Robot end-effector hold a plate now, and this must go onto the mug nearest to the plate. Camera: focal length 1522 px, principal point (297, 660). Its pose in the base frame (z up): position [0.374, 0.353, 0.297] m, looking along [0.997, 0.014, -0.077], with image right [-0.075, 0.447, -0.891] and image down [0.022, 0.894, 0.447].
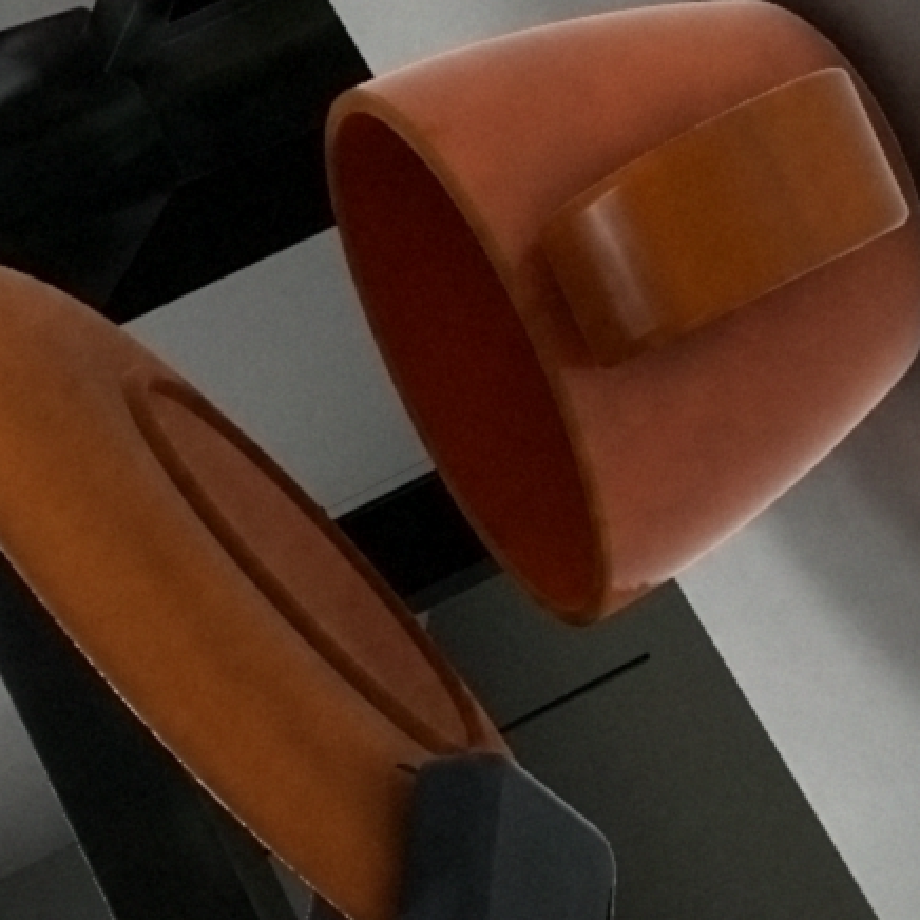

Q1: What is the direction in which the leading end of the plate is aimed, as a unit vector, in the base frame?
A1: [-0.28, -0.26, -0.93]
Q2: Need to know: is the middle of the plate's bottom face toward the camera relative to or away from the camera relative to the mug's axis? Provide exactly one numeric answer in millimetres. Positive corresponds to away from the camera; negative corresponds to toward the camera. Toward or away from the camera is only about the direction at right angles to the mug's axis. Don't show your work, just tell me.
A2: -3.0
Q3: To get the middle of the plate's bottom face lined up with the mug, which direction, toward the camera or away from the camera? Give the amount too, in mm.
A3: away, 3.0 mm
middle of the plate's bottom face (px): (321, 558)
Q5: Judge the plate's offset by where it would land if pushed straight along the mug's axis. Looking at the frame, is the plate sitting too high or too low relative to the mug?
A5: Too low
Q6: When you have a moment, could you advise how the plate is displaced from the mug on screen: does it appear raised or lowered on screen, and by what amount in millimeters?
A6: Lowered, 10.8 mm
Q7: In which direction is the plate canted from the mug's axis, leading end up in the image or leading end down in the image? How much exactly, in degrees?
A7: up, 16°
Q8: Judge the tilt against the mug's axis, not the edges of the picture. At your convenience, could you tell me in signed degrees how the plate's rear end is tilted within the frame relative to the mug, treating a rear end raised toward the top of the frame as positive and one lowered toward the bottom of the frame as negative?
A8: -16°
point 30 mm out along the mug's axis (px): (190, 502)
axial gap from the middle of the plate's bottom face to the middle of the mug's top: 20.9 mm
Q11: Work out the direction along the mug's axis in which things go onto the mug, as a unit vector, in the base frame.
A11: [0.00, 0.00, -1.00]
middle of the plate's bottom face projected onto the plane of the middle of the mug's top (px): (506, 466)
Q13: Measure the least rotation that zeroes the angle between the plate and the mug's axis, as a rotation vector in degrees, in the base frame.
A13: [15, -16, 0]
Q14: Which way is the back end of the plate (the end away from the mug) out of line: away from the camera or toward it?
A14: Away from the camera
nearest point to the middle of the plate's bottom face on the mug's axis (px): (270, 462)
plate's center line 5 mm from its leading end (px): (284, 591)
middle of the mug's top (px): (453, 373)
